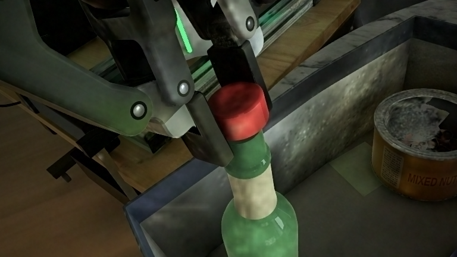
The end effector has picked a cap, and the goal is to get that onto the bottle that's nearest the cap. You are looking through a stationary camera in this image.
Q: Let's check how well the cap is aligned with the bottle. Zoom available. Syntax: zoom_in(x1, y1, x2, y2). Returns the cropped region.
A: zoom_in(200, 80, 310, 190)
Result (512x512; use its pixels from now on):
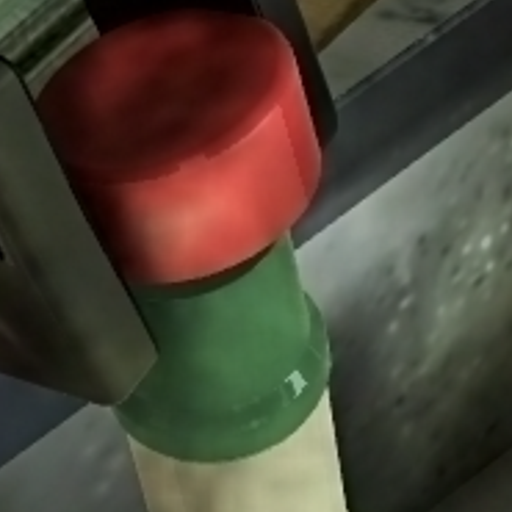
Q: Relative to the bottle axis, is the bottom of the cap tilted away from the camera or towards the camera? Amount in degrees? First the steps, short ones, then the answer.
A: Bottom at [191, 189]
10 mm back along its center line: [163, 111]
If it were straight, that would be at [171, 112]
The difference has a component of 3.2 px away from the camera
At about 6.61 px/mm, that's 3.2 / 6.61 = 0.5 mm
Its tail end leans asin(0.5 / 10) = 3° that way, so its bottom points towards the camera
Answer: Towards, 3°
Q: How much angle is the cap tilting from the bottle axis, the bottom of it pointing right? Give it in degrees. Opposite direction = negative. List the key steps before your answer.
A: Bottom at [191, 189]
10 mm back along its center line: [163, 111]
If it were straight, that would be at [171, 112]
The difference has a component of 7.6 px left
At about 10.67 px/mm, that's 7.6 / 10.67 = 0.7 mm
Its tail end leans asin(0.7 / 10) = 4° that way, so its bottom points right
Answer: 4
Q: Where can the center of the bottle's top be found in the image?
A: [180, 223]
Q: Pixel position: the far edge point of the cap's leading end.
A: [171, 114]
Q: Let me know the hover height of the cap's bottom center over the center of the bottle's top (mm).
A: 4.2 mm
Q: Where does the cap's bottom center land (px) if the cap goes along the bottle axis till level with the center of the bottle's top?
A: [199, 220]
